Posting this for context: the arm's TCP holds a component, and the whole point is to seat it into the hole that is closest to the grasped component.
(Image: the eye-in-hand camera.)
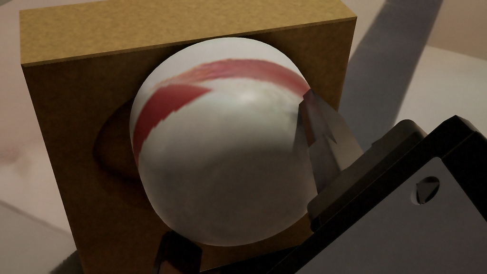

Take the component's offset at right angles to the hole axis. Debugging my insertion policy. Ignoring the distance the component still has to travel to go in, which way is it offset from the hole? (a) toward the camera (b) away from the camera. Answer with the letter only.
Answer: a
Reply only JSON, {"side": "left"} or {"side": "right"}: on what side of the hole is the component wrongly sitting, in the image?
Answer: {"side": "right"}
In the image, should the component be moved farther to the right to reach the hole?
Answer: No
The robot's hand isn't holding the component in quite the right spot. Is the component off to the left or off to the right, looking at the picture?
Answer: It's off to the right.
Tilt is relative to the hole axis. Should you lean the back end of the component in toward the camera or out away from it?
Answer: away
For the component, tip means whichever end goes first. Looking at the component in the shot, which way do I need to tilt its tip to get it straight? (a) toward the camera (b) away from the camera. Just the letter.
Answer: a
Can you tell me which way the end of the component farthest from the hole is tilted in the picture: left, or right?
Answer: Left
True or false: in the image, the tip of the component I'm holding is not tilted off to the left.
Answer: True
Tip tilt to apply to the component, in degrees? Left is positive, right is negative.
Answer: +2°
